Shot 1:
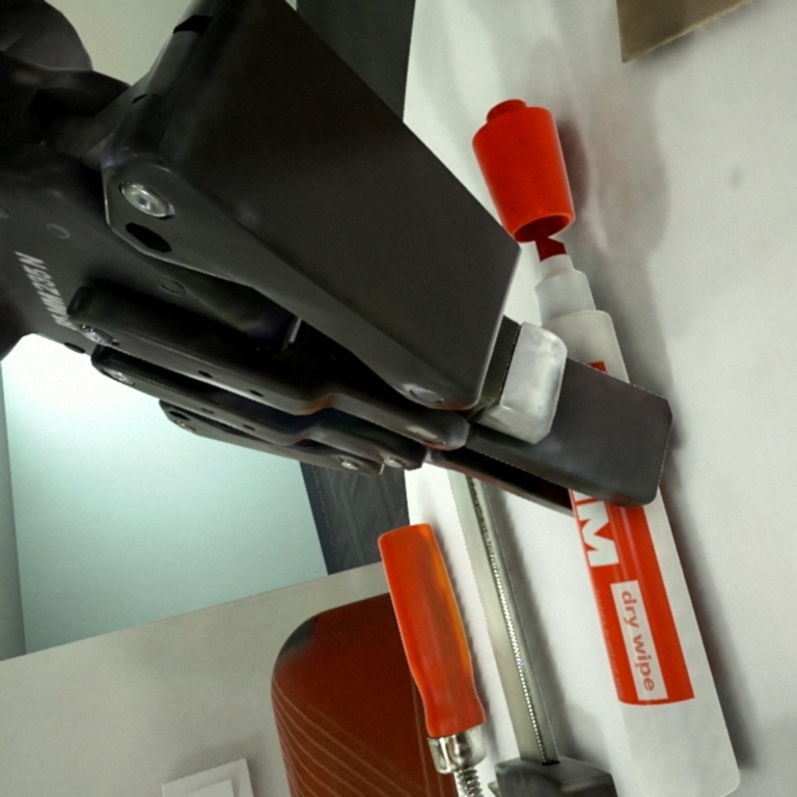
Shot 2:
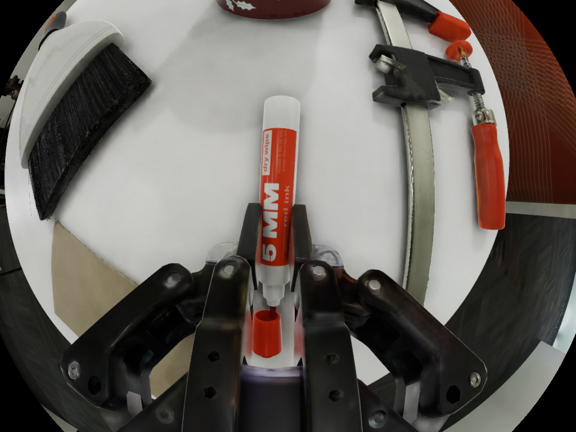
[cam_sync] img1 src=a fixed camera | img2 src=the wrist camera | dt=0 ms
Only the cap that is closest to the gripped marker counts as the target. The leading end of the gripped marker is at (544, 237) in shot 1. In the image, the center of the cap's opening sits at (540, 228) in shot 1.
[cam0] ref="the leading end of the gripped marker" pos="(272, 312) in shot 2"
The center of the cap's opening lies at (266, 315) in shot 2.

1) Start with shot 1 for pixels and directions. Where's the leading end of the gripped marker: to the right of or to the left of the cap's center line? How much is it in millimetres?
right, 0.1 mm
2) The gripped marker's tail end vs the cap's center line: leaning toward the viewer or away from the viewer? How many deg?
toward, 1 degree
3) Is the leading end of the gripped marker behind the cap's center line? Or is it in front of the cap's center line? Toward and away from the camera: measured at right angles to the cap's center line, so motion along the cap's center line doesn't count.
behind
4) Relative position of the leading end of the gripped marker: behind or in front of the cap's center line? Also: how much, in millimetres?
behind, 3.8 mm
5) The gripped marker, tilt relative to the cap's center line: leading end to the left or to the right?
right
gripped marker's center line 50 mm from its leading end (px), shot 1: (602, 463)
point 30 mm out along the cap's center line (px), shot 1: (580, 362)
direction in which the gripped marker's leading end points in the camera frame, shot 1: [-0.20, -0.96, 0.20]
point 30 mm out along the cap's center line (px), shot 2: (267, 264)
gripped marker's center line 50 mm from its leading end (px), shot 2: (276, 223)
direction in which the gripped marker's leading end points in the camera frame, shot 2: [-0.05, 0.99, 0.11]
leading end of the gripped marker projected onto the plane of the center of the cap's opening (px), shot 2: (272, 313)
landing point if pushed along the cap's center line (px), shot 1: (543, 234)
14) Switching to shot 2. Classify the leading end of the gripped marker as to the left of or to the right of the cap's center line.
right
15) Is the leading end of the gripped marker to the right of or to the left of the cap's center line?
right
